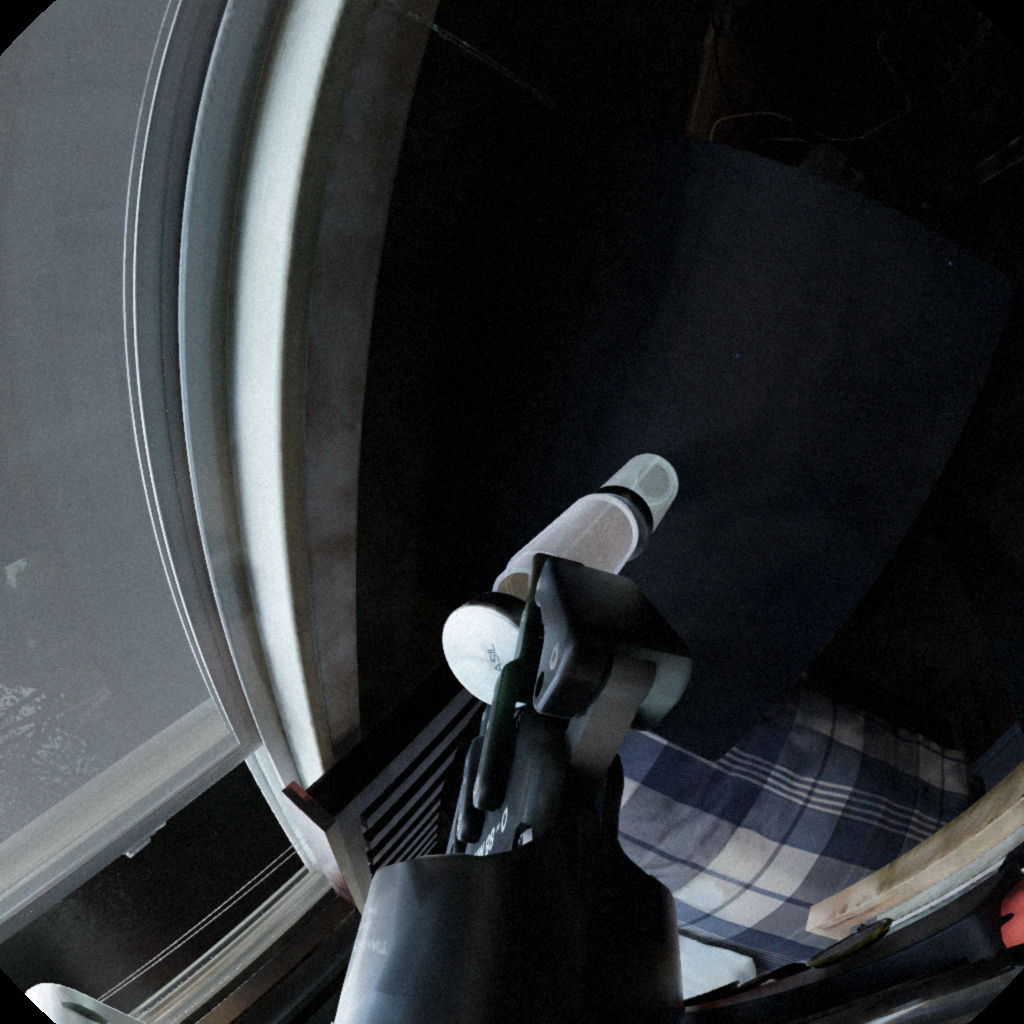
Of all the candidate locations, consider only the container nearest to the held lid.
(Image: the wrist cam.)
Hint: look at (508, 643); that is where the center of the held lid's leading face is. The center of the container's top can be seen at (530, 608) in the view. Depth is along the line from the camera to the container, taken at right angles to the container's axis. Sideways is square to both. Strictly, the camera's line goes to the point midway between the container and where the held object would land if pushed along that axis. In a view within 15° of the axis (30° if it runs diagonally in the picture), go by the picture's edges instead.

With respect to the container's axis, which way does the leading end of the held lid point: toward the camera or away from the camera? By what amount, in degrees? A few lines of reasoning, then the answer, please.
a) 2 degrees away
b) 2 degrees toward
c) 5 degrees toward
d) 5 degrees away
Leading end at (508, 643)
10 mm back along its center line: (494, 656)
If it were straight, that would be at (494, 658)
The difference has a component of 1.5 px toward the camera
At about 1.66 px/mm, that's 1.5 / 1.66 = 0.9 mm
Its rear end leans asin(0.9 / 10) = 5° that way, so its leading end points away from the camera
Answer: d

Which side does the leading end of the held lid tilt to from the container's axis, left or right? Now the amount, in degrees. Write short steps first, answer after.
Leading end at (508, 643)
10 mm back along its center line: (494, 656)
If it were straight, that would be at (494, 658)
The difference has a component of 2.0 px left
At about 2.72 px/mm, that's 2.0 / 2.72 = 0.7 mm
Its rear end leans asin(0.7 / 10) = 4° that way, so its leading end points right
Answer: Right, 4 degrees

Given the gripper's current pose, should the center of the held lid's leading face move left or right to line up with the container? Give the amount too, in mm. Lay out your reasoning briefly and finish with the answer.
Leading end at (508, 643), container at (530, 608)
Gap along the axis ≈ 24.0 mm
Pushed straight on, it lands at (538, 610)
Its miss has a component of 7.2 px right
Scale that way ≈ 2.38 px/mm
Offset = 7.2 / 2.38 = 3.0 mm
Answer: Left, 3.0 mm

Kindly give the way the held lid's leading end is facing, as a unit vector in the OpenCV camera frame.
[0.52, -0.26, 0.82]

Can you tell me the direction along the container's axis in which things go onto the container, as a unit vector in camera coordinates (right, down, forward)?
[0.51, -0.37, 0.78]

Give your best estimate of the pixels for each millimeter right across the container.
2.4

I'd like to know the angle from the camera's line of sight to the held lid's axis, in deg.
45 degrees

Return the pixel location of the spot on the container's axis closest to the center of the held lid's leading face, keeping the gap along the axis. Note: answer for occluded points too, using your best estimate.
(500, 640)
